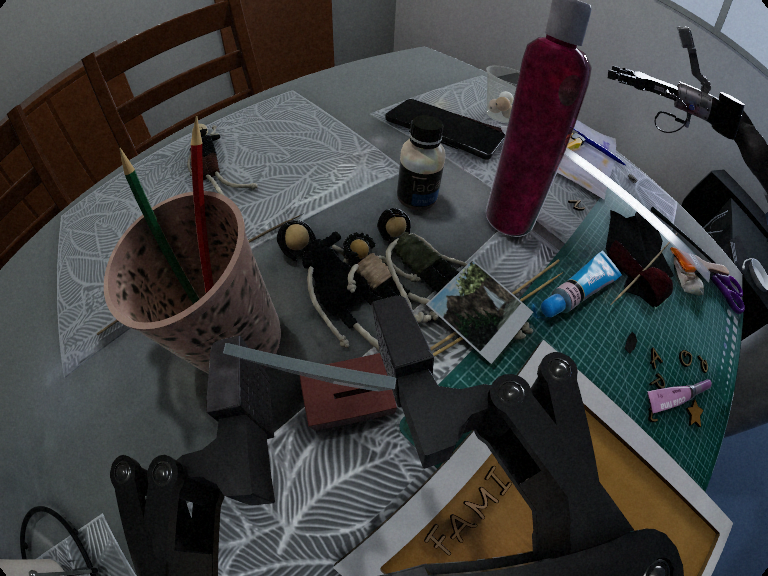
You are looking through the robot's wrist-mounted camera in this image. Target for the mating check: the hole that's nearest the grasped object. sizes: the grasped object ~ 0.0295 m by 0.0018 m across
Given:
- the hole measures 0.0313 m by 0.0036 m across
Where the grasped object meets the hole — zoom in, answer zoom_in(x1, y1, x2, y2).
zoom_in(240, 290, 410, 460)
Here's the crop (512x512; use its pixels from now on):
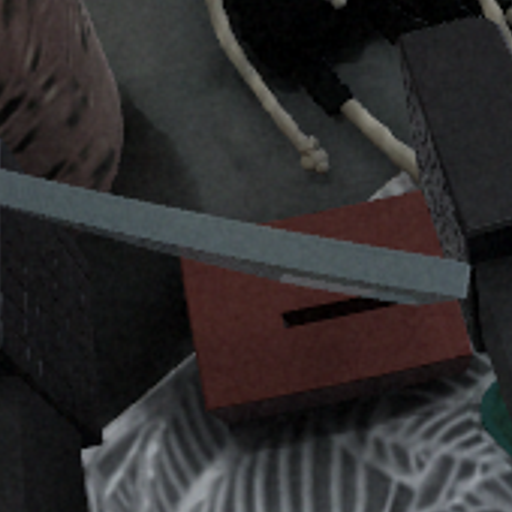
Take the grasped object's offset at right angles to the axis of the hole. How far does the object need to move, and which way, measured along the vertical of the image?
2.4 mm toward the bottom
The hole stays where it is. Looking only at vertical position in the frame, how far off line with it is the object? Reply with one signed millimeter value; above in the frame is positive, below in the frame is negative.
+2.4 mm
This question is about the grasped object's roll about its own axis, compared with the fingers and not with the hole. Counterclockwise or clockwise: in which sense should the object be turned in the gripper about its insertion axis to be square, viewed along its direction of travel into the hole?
Counterclockwise
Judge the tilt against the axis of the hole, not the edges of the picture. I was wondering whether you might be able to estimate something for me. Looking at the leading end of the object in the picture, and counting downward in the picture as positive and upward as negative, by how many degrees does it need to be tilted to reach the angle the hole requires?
+13°
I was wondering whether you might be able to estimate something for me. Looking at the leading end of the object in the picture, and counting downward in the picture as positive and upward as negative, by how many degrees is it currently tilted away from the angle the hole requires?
-13°
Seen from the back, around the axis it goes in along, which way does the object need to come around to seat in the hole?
Counterclockwise
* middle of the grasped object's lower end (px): (349, 290)
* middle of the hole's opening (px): (352, 306)
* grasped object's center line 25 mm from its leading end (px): (343, 288)
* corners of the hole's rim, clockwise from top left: (281, 312), (419, 283), (422, 298), (284, 328)
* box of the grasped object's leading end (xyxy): [284, 274, 415, 305]
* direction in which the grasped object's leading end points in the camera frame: [-0.03, 0.31, 0.95]
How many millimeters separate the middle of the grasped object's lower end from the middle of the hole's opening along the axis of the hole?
Can't tell exactly from nearly end-on: probably 0 to 9 mm. A side view would settle it.
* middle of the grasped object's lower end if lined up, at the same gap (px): (350, 300)
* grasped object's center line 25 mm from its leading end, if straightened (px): (343, 259)
